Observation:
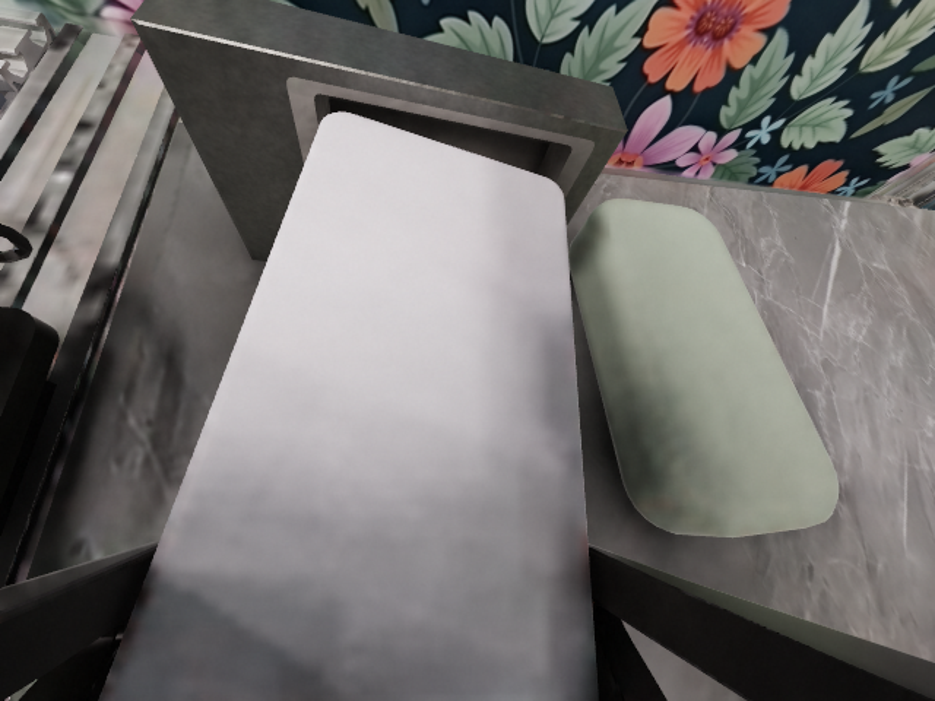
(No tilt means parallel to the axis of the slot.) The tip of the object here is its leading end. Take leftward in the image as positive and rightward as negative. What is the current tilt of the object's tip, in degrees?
-5°

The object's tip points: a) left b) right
b

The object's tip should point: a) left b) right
a

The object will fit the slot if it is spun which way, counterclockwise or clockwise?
counterclockwise

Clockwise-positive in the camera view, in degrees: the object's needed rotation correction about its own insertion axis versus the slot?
-4°

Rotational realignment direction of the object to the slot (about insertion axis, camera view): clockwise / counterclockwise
counterclockwise
